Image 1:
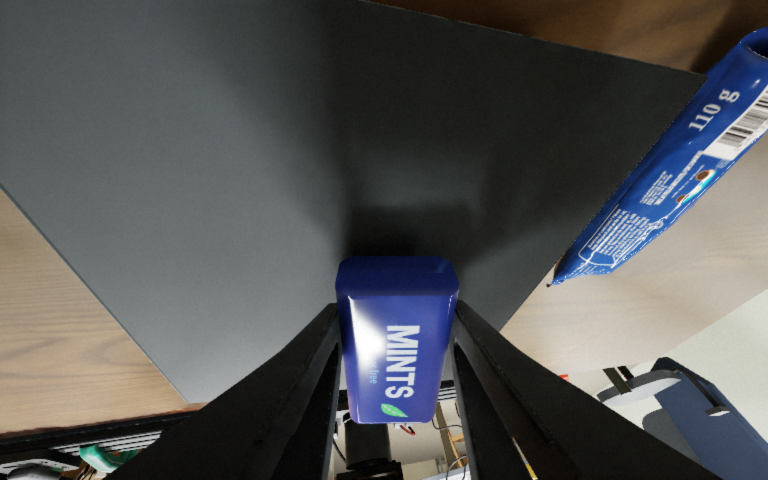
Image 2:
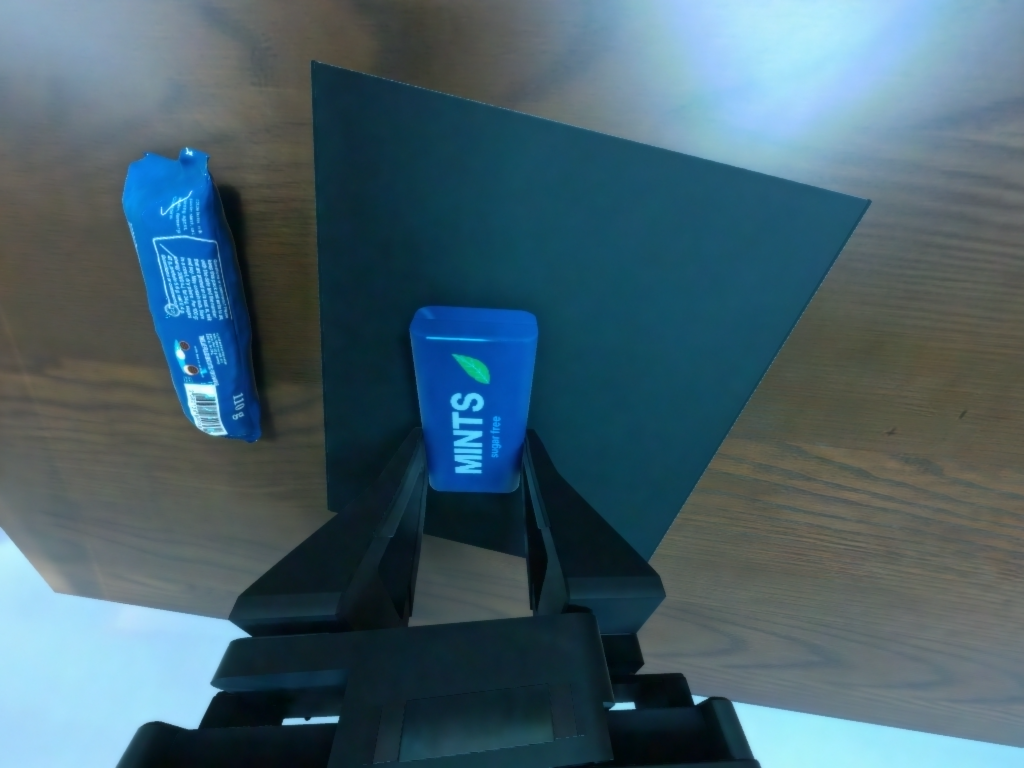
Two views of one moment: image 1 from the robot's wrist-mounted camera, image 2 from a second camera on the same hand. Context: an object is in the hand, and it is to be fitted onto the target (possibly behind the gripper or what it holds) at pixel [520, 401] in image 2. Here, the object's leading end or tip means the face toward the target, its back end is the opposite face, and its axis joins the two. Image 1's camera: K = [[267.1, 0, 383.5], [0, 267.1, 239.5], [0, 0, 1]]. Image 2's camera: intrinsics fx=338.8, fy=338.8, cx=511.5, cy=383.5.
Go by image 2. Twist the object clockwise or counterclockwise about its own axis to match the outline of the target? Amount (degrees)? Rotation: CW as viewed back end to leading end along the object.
clockwise, 8°

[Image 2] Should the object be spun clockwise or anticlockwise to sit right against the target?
clockwise

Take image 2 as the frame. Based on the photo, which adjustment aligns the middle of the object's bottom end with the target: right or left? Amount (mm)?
right, 19 mm

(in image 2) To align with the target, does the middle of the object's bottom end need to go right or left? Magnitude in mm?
right, 19 mm

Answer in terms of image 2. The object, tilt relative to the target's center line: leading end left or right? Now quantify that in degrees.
left, 9°

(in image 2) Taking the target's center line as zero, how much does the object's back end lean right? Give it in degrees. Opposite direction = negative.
9

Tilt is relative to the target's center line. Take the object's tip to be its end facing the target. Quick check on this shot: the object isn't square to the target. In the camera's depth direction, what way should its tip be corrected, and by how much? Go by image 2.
Away from the camera, 10°

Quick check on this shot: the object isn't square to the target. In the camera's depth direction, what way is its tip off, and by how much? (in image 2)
Toward the camera, 10°

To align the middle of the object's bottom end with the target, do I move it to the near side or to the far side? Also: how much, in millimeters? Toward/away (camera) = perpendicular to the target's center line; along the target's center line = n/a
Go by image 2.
far side, 4 mm

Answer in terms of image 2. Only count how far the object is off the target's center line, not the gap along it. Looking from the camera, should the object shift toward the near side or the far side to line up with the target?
Far side
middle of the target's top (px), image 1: [350, 302]
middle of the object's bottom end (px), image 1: [392, 327]
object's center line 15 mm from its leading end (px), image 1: [394, 357]
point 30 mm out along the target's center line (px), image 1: [354, 371]
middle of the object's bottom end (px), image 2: [477, 393]
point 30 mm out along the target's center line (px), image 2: [514, 440]
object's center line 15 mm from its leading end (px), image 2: [474, 418]
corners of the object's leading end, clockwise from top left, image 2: [425, 303], [529, 309], [513, 456], [439, 453]
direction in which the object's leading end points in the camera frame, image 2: [-0.02, -0.61, 0.79]
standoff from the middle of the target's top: 10 mm
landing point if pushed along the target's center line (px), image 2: [481, 382]
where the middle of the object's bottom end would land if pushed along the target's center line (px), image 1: [389, 307]

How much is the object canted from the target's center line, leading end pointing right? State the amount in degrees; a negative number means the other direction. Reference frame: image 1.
7
